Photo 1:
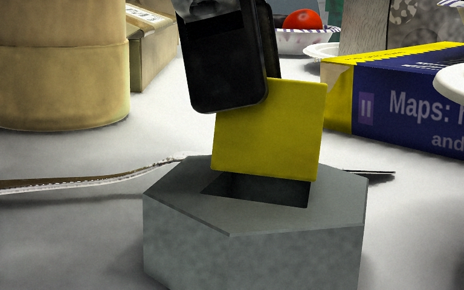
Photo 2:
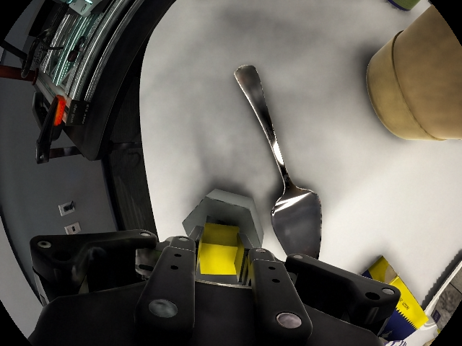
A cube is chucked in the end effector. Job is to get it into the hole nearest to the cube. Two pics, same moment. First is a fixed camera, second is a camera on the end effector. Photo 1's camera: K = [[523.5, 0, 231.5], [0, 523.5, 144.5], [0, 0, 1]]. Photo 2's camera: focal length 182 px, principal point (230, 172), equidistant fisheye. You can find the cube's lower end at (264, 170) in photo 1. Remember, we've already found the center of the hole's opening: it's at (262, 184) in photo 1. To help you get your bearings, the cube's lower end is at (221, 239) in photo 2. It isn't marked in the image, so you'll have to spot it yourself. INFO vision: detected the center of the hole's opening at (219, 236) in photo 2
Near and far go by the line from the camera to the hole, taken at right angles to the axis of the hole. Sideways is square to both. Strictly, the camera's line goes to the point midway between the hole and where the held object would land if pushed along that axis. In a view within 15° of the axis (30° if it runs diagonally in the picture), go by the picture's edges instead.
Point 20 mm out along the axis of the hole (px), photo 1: (265, 122)
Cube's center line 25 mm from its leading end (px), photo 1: (273, 91)
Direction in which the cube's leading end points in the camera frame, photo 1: [-0.11, 0.99, 0.09]
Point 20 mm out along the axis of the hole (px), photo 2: (212, 248)
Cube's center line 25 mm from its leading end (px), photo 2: (218, 257)
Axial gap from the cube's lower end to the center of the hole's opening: 3.7 mm
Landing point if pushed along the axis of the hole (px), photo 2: (223, 237)
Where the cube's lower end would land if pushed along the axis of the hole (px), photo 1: (263, 181)

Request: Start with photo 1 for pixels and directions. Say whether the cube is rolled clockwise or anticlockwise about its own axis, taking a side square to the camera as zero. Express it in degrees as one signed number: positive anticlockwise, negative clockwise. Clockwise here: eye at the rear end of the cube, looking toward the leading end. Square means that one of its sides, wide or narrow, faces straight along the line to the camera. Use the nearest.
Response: -1.7

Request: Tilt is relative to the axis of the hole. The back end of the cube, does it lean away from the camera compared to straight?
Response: Yes

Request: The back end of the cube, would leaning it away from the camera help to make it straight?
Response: No

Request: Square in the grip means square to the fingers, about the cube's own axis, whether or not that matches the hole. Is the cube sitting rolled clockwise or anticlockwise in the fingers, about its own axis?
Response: Anticlockwise

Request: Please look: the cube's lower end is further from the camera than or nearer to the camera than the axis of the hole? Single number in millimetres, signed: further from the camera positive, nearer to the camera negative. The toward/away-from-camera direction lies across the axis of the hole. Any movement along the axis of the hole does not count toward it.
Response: 2.9

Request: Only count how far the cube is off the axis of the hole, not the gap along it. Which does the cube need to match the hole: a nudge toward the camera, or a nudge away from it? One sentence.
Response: It needs a nudge toward the camera.

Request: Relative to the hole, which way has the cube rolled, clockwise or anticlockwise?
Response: Anticlockwise

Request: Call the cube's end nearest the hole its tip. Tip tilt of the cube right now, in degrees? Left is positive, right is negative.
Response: +3.4°

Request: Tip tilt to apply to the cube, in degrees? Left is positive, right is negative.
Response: -3.4°

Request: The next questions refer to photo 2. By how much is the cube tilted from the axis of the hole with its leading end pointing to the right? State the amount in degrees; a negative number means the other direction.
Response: -11.9

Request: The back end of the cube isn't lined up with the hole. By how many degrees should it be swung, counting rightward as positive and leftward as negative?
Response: -11.9°
